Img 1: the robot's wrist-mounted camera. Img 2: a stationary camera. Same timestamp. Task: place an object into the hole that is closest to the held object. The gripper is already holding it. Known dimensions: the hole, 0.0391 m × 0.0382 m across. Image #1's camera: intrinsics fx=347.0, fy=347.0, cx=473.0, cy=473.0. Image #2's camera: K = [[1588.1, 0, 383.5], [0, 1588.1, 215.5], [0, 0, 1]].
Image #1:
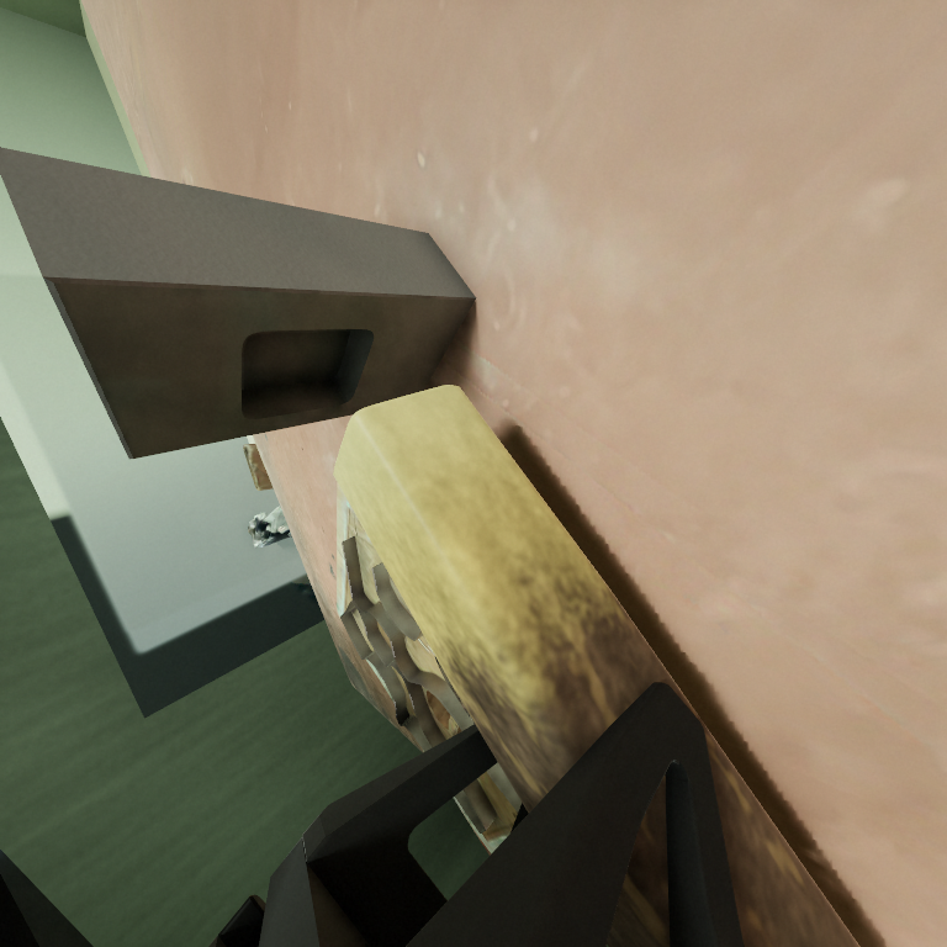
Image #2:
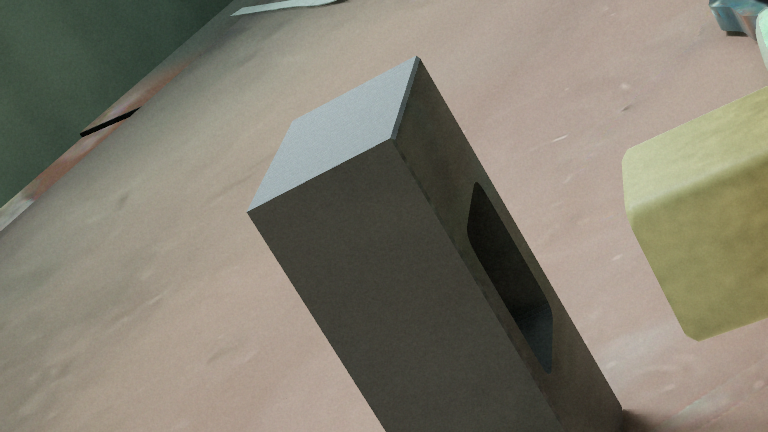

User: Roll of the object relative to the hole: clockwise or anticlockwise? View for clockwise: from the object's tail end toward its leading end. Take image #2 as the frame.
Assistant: Anticlockwise

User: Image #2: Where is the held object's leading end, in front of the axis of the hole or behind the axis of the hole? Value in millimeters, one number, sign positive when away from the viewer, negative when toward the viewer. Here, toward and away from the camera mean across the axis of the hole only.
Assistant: +12.0

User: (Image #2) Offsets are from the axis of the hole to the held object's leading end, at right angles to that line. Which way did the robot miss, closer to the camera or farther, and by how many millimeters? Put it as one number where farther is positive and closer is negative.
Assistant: +12.0 mm

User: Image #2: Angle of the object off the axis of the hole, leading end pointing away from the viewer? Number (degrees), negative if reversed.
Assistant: +1

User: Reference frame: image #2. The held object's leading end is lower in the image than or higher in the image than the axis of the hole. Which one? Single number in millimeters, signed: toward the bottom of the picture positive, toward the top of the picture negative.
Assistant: +7.9

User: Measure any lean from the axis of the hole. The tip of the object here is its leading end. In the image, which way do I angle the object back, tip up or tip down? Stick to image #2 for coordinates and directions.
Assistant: Tip down

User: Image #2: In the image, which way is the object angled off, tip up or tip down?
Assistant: Tip up

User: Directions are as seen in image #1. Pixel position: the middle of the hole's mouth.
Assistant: (309, 375)

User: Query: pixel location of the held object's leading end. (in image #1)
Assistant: (392, 426)

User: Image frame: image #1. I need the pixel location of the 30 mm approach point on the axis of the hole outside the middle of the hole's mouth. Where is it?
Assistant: (352, 450)

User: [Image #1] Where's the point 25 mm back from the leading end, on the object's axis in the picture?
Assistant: (434, 492)

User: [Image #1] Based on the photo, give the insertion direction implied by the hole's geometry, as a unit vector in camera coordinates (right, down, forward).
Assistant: [-0.53, -0.82, 0.19]

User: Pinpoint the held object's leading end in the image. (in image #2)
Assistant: (652, 247)

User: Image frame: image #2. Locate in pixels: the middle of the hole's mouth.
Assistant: (512, 275)

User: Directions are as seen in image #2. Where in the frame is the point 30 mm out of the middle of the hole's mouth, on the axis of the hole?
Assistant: (631, 218)

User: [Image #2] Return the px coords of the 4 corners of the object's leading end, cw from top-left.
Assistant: (617, 150), (679, 274), (689, 350), (622, 217)

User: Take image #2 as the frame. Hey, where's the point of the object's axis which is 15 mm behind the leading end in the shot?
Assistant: (714, 222)

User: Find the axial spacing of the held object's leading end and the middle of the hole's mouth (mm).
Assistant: 29.8

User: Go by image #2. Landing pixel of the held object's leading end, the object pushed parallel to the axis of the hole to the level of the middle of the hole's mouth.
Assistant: (536, 301)

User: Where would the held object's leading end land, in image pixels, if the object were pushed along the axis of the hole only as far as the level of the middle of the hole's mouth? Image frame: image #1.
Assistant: (348, 354)
